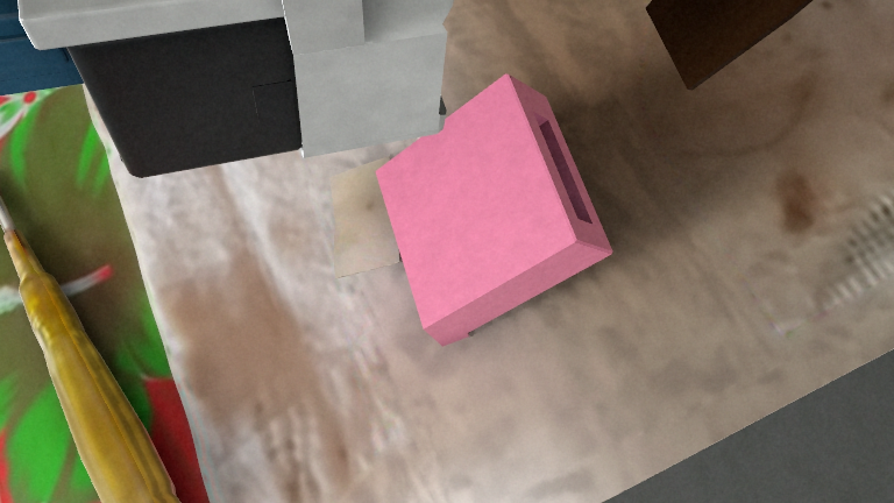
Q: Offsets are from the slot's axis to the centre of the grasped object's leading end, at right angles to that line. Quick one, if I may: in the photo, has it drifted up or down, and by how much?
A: Up, 8.1 mm
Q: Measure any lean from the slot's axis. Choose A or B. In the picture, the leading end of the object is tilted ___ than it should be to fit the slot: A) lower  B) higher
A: A
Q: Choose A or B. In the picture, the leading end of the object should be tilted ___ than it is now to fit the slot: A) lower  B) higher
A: B
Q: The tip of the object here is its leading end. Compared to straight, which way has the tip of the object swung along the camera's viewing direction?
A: Away from the camera
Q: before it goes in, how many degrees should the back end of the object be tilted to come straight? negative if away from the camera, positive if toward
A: -16°
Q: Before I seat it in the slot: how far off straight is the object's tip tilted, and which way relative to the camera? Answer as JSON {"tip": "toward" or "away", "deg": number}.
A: {"tip": "away", "deg": 16}
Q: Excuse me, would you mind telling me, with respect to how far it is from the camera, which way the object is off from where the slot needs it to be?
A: Too near the camera
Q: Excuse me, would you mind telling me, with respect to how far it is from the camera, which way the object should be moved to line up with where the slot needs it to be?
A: Farther from the camera
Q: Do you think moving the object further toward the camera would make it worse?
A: Yes
